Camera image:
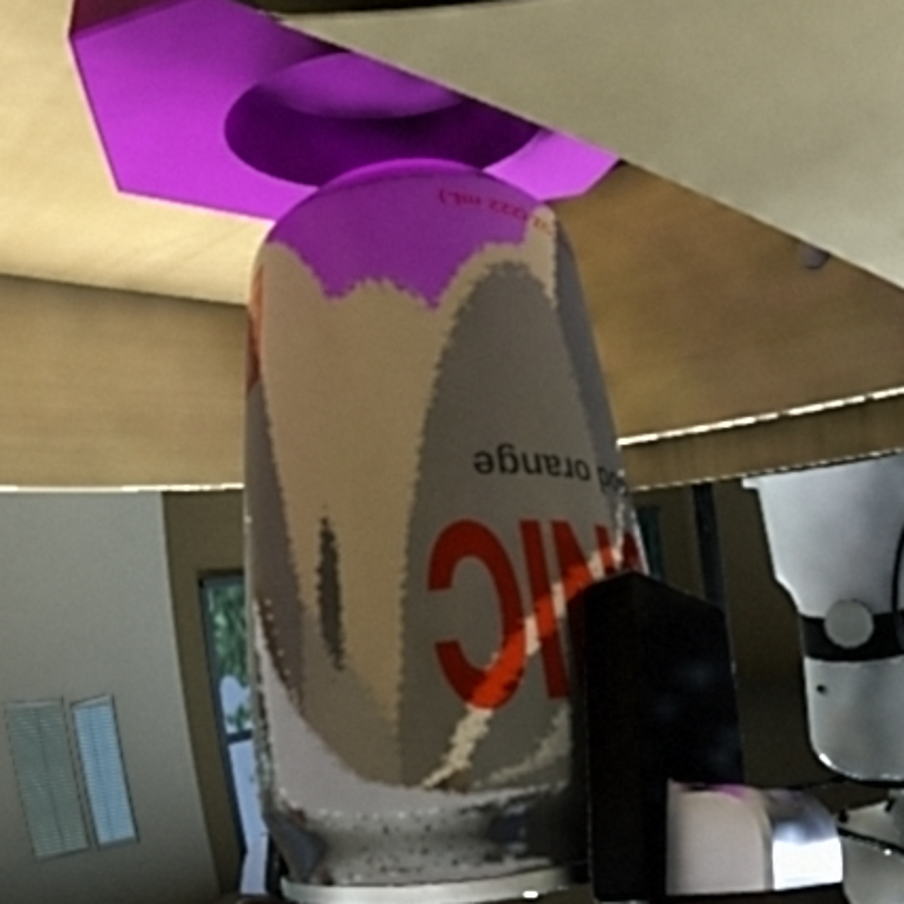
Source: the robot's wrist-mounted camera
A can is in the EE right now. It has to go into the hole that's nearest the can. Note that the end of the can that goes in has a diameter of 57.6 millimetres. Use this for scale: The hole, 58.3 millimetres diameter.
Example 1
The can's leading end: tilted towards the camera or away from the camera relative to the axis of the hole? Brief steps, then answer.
If it were straight, the can would be seen about 73° from end-on
It's seen about 51° from end-on
Its tail end leans 73 - 51 = 22° towards the camera, so its leading end points away from the camera
=> Away
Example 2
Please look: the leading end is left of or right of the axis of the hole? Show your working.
Leading end at [409, 245], hole at [384, 131]
Gap along the axis ≈ 19.6 mm
Pushed straight in, it lands at [402, 148]
Its miss has a component of 17.5 px right
Scale that way ≈ 5.35 px/mm
Offset = 17.5 / 5.35 = 3.3 mm
=> Right
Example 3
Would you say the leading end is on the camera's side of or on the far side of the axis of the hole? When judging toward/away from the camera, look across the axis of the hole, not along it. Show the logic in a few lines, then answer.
Leading end at [409, 245], hole at [384, 131]
Gap along the axis ≈ 19.6 mm
Pushed straight in, it lands at [402, 148]
Its miss has a component of 18.2 px away from the camera
Scale that way ≈ 2.24 px/mm
Offset = 18.2 / 2.24 = 8.1 mm
=> Far side
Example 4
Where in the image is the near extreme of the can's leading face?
[404, 154]
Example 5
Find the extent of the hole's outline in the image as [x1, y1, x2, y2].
[223, 48, 543, 190]
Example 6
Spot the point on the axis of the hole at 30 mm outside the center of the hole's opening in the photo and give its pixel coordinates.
[394, 291]
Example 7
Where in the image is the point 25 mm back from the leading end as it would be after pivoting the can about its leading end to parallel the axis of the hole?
[421, 381]
